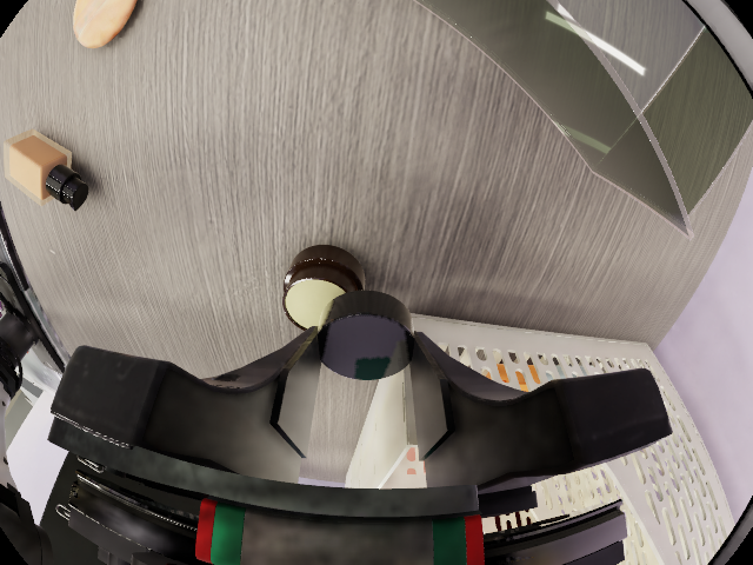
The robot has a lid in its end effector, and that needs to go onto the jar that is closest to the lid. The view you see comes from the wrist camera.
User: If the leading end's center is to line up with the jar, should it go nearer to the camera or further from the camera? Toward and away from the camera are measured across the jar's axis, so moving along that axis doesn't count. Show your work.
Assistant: Leading end at (366, 326), jar at (318, 308)
Gap along the axis ≈ 13.5 mm
Pushed straight on, it lands at (367, 308)
Its miss has a component of 8.2 px nearer to the camera
Scale that way ≈ 1.46 px/mm
Offset = 8.2 / 1.46 = 5.6 mm
Answer: Further
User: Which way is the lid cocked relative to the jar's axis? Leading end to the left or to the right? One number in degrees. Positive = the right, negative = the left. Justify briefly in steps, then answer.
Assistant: Leading end at (366, 326)
10 mm back along its center line: (365, 342)
If it were straight, that would be at (365, 341)
The difference has a component of 0.4 px to the right
At about 2.18 px/mm, that's 0.4 / 2.18 = 0.2 mm
Its tail end leans asin(0.2 / 10) = 1° that way, so its leading end points to the left
Answer: -1
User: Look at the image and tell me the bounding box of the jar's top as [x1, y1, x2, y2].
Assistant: [281, 277, 356, 335]
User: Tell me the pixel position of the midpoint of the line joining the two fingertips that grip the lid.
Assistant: (366, 327)
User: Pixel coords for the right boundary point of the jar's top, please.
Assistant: (356, 315)
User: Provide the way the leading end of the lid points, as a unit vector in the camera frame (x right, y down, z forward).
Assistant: [0.00, -0.59, 0.81]
